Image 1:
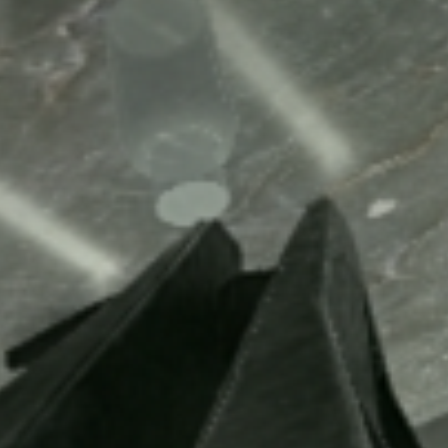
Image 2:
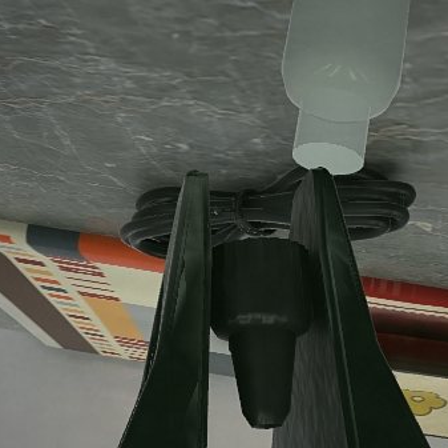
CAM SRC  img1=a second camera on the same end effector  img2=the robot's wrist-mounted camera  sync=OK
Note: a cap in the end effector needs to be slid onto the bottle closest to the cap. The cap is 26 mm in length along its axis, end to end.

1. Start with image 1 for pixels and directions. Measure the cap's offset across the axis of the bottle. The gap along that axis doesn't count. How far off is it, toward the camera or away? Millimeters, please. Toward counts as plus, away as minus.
+1 mm
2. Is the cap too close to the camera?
Yes.
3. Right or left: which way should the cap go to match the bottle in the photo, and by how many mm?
Left, 9 mm
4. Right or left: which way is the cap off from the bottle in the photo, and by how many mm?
Right, 9 mm
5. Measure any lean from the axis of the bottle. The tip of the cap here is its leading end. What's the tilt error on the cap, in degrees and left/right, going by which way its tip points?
10° right
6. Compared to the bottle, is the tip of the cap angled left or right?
Right.
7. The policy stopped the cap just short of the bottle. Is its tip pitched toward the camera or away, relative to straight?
Its tip is pitched toward the camera.
